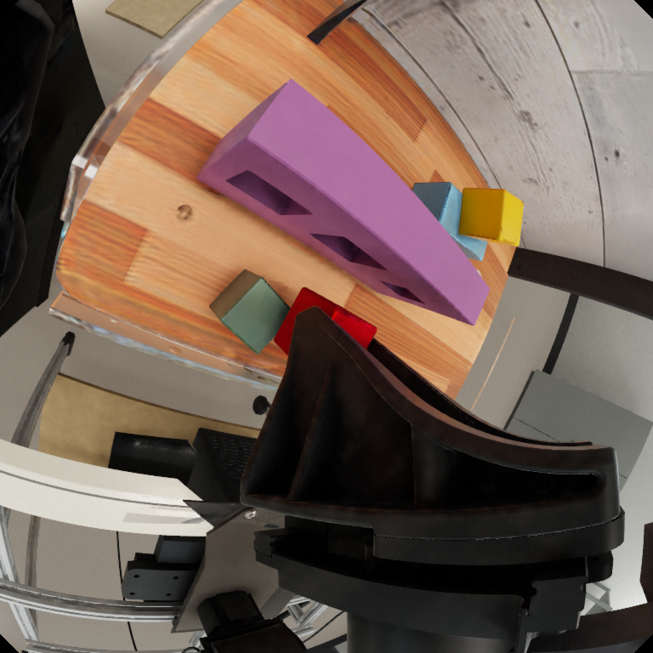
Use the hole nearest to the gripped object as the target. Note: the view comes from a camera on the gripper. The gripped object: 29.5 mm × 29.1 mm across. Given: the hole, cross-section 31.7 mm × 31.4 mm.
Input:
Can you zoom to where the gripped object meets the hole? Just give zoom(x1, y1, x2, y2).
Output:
zoom(240, 170, 470, 400)
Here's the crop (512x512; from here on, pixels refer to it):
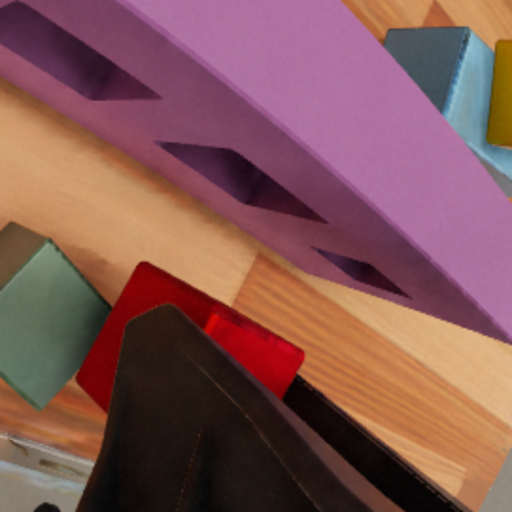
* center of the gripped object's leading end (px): (224, 304)
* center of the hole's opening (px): (239, 180)
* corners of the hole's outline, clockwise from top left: (149, 140), (233, 149), (331, 225), (243, 204)
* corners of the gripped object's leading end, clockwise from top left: (138, 256), (228, 305), (311, 354), (219, 303)
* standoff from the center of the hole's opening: 26 mm
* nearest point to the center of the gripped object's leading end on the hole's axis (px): (185, 286)
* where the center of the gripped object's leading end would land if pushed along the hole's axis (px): (280, 194)
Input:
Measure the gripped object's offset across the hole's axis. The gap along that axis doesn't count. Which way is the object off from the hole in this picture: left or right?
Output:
right
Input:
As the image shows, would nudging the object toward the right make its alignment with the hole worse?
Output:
Yes
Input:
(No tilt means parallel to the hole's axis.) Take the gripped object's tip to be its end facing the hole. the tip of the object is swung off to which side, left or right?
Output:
right
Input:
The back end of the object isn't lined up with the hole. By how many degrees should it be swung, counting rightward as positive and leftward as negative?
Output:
+2°
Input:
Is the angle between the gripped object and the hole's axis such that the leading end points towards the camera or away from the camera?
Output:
towards
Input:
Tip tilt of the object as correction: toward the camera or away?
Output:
As correction, the tip should be tilted 4° away from the camera.
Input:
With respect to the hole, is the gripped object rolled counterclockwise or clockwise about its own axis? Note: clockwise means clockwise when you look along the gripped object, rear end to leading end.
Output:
clockwise
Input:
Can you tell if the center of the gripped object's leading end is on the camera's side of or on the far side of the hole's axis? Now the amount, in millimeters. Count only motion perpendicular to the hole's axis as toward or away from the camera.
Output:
6 mm to the camera's side
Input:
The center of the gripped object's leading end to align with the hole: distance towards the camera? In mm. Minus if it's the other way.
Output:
-6
